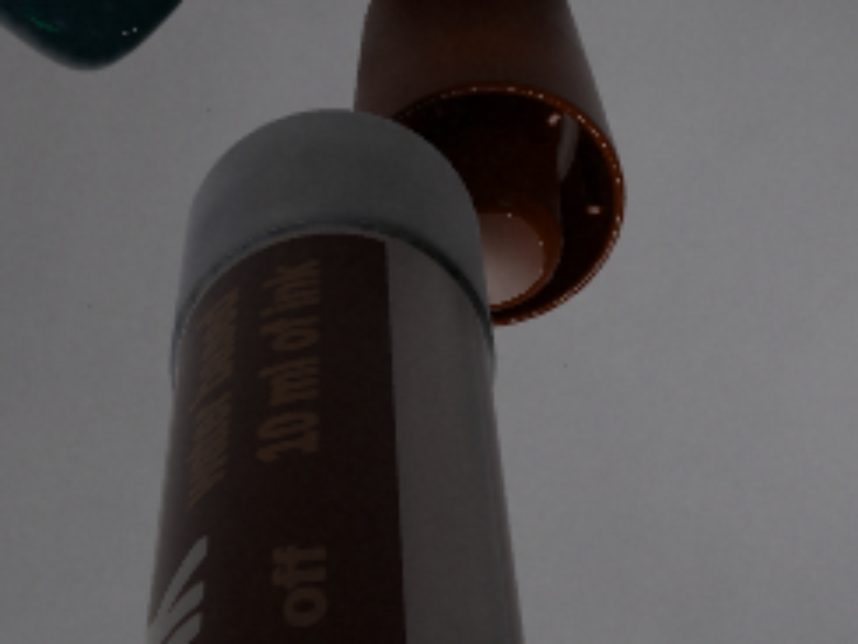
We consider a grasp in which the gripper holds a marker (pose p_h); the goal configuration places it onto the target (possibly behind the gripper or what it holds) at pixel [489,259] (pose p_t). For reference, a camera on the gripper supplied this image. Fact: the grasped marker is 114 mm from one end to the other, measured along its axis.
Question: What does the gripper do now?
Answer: Swing the marker's rear end 9° farther from the camera, pivoting on its leading end. Move the marker 9.6 mm right and 3.4 mm farther from the camera. Then slide it straight on.

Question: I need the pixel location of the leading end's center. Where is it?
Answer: [332, 251]

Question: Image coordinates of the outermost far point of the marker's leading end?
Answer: [342, 385]

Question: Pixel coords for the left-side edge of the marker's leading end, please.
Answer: [184, 260]

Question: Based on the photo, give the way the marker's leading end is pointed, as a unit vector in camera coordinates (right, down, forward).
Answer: [0.00, -0.61, 0.79]

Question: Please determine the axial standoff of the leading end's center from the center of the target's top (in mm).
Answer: 3.3

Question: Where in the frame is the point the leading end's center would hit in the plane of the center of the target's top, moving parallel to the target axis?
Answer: [332, 221]
